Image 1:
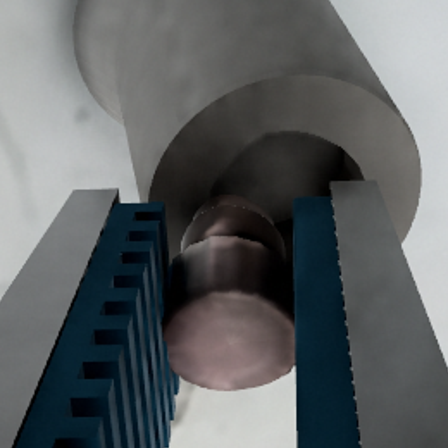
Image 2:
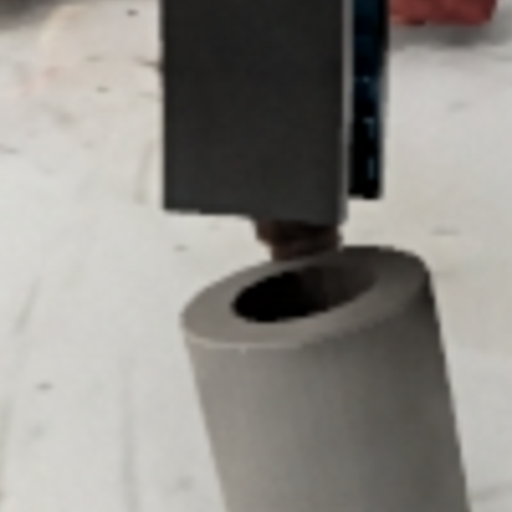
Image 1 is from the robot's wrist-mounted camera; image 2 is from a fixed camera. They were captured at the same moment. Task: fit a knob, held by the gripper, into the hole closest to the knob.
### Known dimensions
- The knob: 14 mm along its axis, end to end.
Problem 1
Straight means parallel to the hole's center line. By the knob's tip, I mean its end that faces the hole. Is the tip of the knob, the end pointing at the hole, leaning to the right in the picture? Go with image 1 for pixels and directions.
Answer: Yes

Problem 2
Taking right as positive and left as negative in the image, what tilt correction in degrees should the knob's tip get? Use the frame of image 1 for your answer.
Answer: -13°

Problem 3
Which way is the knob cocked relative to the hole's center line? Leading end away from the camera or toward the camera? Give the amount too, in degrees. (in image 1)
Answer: toward, 3°
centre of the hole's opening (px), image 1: [286, 206]
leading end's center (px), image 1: [232, 227]
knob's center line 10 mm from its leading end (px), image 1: [228, 309]
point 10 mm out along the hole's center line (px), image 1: [312, 271]
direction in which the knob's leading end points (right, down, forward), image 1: [0.01, -0.72, 0.69]
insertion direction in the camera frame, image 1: [-0.19, -0.63, 0.75]
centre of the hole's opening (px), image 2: [303, 291]
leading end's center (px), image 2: [307, 253]
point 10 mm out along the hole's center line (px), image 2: [280, 191]
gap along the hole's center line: 2 mm
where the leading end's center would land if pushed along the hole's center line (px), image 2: [311, 272]
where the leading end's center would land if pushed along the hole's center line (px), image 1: [228, 215]
